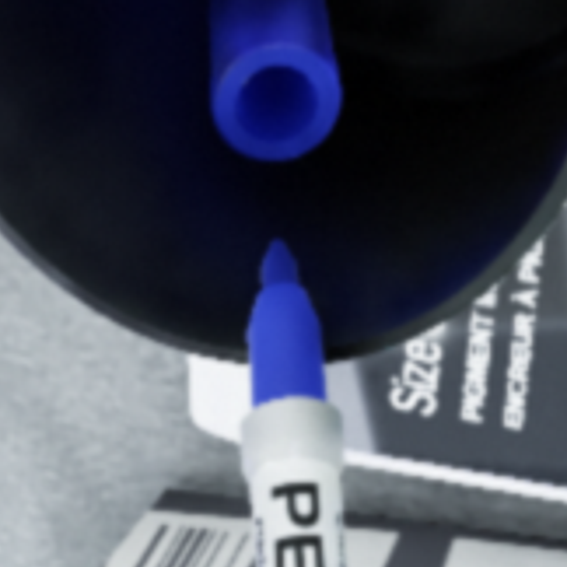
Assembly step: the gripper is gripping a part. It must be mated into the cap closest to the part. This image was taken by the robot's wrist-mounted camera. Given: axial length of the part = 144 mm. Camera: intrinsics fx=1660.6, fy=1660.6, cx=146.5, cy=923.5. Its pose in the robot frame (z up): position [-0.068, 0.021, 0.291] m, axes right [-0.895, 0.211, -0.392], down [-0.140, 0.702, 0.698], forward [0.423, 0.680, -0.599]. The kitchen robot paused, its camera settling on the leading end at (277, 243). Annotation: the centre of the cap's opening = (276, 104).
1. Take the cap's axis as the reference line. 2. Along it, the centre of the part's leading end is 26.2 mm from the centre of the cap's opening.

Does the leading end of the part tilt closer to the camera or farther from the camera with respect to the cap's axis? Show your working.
If it were straight, the part would be seen about 37° from end-on
It's seen about 55° from end-on
Its tail end leans 55 - 37 = 18° farther from the camera, so its leading end points closer to the camera
Final answer: closer
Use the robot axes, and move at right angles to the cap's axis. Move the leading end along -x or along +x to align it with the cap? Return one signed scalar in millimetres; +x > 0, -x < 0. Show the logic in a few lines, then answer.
Move right ≈ 1.5 mm, along [-0.92, 0.06, -0.38]
Move farther from the camera ≈ 0.0 mm, along [0.15, 0.97, -0.21]
x: 1.5 × -0.92 + 0.0 × 0.15 = -1.4 mm
Final answer: -1.4
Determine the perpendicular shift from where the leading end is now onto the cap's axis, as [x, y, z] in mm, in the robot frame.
[-1.4, 0.1, -0.6]
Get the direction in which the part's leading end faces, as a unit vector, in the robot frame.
[0.27, -0.55, -0.79]
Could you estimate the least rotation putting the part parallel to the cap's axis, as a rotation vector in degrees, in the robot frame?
[17, -2, 7]
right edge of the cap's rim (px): (315, 98)
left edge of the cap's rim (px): (237, 110)
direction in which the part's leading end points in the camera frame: [-0.05, -0.97, 0.22]
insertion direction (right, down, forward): [-0.02, -0.86, 0.52]
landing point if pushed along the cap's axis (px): (264, 106)
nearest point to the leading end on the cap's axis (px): (290, 241)
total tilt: 19 degrees
